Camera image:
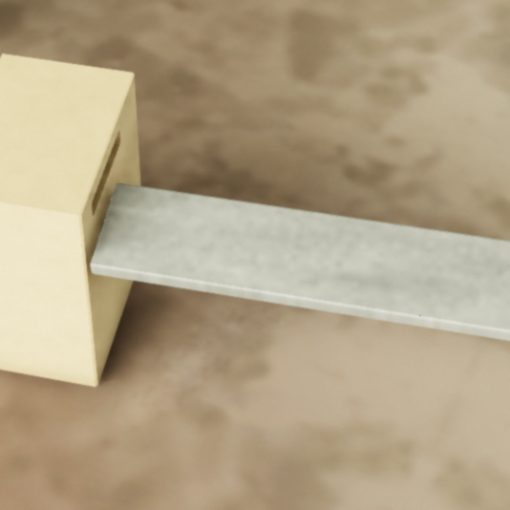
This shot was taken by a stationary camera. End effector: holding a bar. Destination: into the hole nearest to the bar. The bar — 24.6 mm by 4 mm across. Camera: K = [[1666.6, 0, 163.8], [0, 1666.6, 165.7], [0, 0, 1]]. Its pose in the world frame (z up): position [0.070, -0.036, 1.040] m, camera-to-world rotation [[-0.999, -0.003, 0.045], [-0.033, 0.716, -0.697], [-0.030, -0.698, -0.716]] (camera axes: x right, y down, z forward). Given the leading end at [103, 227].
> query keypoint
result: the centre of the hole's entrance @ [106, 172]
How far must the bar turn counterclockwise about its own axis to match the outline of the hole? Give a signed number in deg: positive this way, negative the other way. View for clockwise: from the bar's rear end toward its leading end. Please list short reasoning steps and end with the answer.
Across its leading end, its midline runs from [90, 270] to [116, 186]
Matched to the hole, that would run from [89, 265] to [117, 190]
So it's rolled about 8° counterclockwise
=> -8

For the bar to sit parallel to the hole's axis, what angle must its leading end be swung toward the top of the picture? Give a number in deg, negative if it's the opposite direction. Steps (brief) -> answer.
Leading end at [103, 227]
50 mm back along its center line: [310, 259]
If it were straight, that would be at [310, 261]
The difference has a component of 1.9 px toward the top of the picture
At about 4.31 px/mm, that's 1.9 / 4.31 = 0.4 mm
Its rear end leans asin(0.4 / 50) = 0° that way
=> 0

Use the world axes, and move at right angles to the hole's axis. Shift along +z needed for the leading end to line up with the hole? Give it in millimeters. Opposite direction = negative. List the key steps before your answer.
Move toward the bottom of the picture ≈ -13.1 mm, along [0.15, 0.73, -0.67]
Move to the far side ≈ -0.1 mm, along [-0.14, -0.65, -0.75]
z: -13.1 × -0.67 + -0.1 × -0.75 = 8.9 mm
=> 8.9

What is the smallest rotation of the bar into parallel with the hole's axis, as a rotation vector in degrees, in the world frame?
[0, -2, 1]

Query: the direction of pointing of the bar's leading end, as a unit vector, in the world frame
[0.98, -0.22, -0.03]

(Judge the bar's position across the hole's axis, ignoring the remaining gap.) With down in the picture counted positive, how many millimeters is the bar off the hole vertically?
13.1 mm

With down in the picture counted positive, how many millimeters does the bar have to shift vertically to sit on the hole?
-13.1 mm

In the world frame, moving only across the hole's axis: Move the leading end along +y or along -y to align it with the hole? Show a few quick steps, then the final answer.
Move toward the bottom of the picture ≈ -13.1 mm, along [0.15, 0.73, -0.67]
Move to the far side ≈ -0.1 mm, along [-0.14, -0.65, -0.75]
y: -13.1 × 0.73 + -0.1 × -0.65 = -9.5 mm
=> -y

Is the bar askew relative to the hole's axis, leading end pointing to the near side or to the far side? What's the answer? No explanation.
Far side

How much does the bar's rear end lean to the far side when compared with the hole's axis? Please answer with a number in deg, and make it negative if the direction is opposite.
-2
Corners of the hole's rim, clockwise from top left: [119, 128], [120, 142], [92, 217], [91, 203]
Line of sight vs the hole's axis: 77 deg
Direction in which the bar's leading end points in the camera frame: [-0.97, -0.14, 0.21]
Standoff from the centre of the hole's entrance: 1.5 mm
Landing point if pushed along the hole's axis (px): [97, 226]
